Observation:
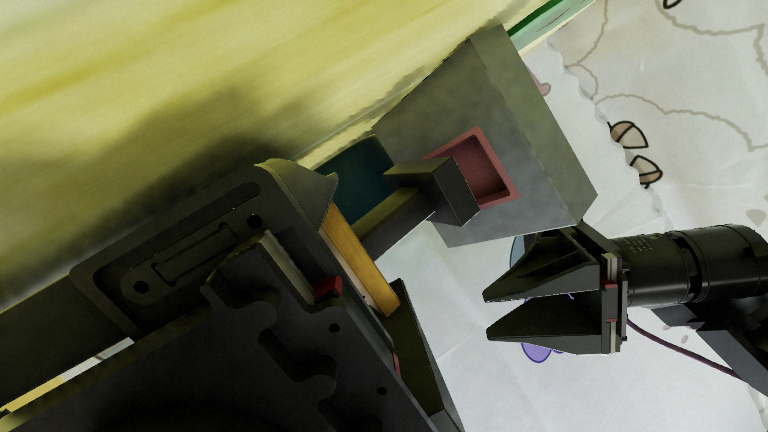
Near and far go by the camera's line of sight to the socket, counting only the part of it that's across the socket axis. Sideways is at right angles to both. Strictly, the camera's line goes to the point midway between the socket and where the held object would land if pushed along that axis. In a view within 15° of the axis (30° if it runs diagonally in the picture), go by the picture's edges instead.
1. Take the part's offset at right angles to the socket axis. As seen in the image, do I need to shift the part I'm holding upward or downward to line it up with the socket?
downward

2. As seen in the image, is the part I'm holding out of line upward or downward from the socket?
upward

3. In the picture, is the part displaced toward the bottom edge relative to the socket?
No

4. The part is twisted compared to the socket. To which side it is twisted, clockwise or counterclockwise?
Clockwise

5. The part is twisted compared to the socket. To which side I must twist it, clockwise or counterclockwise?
Counterclockwise

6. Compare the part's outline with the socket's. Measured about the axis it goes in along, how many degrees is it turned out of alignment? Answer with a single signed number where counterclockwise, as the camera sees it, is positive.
-11 degrees

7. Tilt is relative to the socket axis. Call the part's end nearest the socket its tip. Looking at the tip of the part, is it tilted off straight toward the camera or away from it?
Toward

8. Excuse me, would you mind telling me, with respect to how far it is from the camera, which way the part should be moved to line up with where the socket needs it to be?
Farther from the camera

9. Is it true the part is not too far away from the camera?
Yes

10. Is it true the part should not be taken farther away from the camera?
No
